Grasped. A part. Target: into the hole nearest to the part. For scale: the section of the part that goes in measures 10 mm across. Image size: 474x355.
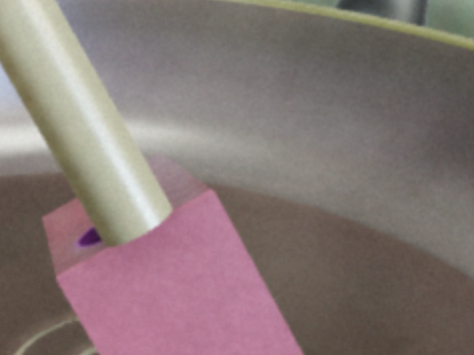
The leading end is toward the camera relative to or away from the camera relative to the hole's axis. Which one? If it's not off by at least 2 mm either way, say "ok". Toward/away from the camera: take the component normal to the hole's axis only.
Toward
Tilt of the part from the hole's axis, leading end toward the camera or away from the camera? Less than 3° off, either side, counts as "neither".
neither
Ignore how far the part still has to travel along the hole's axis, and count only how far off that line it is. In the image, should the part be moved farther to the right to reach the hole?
No
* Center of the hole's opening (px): (115, 223)
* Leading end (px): (138, 226)
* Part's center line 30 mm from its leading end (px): (22, 23)
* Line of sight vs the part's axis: 76.5°
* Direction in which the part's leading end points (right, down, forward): [0.49, 0.86, 0.12]
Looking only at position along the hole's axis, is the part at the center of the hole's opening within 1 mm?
Yes
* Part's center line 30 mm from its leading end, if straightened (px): (24, 23)
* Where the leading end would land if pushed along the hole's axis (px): (140, 230)
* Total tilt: 0.5°
